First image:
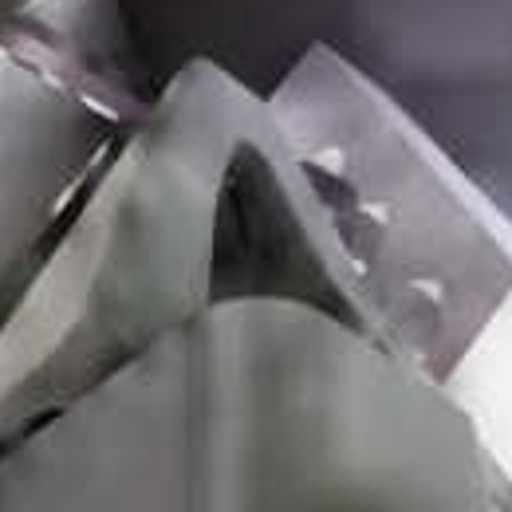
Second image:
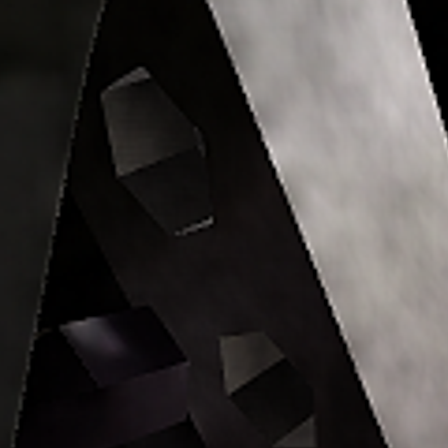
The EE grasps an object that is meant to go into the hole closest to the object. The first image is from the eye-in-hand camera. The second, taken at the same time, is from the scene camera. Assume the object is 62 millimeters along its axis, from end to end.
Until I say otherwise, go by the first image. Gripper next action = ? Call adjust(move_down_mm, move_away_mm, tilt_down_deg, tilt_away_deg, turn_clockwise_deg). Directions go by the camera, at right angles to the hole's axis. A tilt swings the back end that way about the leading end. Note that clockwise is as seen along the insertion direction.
adjust(0.2, 8.0, -6, 11, 0)
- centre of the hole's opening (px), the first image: (357, 241)
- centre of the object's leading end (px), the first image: (333, 221)
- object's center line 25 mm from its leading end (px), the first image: (208, 148)
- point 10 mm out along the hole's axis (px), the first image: (309, 205)
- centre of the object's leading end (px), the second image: (149, 366)
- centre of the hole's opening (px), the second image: (267, 392)
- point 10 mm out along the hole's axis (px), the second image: (195, 443)
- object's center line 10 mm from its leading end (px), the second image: (49, 396)
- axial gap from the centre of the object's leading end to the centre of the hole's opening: 9.5 mm
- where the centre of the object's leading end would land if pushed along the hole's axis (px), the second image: (223, 322)
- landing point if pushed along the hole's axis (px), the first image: (379, 258)
